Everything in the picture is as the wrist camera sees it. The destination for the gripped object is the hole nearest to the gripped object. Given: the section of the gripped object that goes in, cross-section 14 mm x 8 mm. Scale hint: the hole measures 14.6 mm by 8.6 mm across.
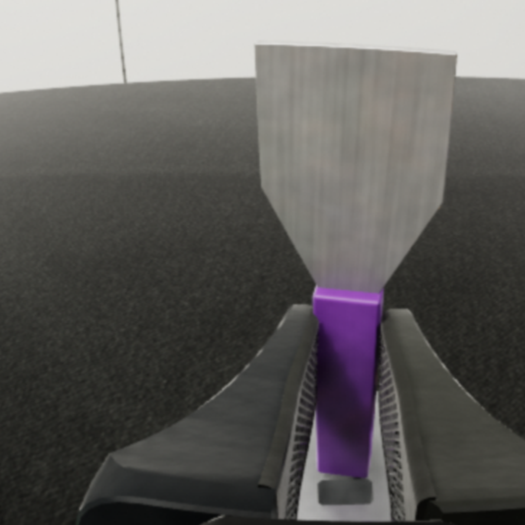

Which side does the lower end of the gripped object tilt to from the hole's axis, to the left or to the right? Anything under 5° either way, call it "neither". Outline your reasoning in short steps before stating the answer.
Lower end at [344, 465]
50 mm back along its center line: [347, 331]
If it were straight, that would be at [343, 321]
The difference has a component of 4.1 px to the right
At about 4.58 px/mm, that's 4.1 / 4.58 = 0.9 mm
Its top leans asin(0.9 / 50) = 1° that way, so its lower end points to the left
Final answer: neither
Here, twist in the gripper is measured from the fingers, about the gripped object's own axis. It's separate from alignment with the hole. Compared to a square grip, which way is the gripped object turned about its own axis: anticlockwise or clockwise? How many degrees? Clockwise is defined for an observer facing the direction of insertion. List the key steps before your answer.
Across its lower end, its midline runs from [318, 462] to [369, 468]
Square in the fingers, that would run from [318, 464] to [369, 466]
So it's rolled about 7° clockwise
Final answer: 7° clockwise
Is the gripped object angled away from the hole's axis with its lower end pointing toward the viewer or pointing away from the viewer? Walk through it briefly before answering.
If it were straight, the gripped object would be seen about 39° from end-on
It's seen about 35° from end-on
Its top leans 39 - 35 = 4° toward the viewer, so its lower end points away from the viewer
Final answer: Away
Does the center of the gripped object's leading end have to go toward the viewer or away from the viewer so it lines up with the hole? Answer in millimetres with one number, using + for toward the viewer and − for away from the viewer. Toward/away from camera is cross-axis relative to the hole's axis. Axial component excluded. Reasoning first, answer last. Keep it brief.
Lower end at [344, 465], hole at [345, 492]
Gap along the axis ≈ 2.1 mm
Pushed straight in, it lands at [344, 470]
Its miss has a component of 21.7 px away from the viewer
Scale that way ≈ 2.84 px/mm
Offset = 21.7 / 2.84 = 7.6 mm
Final answer: +7.6
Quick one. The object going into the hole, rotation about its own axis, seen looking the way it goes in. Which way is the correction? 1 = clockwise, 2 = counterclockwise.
2
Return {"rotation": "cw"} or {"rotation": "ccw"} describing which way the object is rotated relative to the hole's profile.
{"rotation": "cw"}
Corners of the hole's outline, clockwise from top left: [317, 480], [371, 478], [373, 503], [317, 505]
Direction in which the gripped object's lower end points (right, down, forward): [-0.01, 0.86, 0.51]
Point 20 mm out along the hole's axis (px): [345, 443]
